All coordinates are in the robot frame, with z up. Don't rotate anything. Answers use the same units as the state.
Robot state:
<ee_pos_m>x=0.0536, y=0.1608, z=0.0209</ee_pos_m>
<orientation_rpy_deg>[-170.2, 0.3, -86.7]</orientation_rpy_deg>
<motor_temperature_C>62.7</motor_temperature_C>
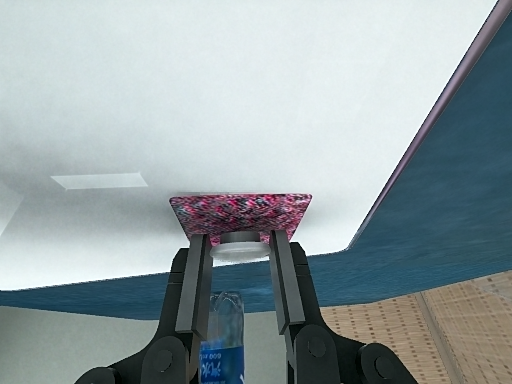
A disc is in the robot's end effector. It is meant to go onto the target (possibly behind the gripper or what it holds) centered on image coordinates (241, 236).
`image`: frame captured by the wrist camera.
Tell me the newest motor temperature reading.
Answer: 62.7 C
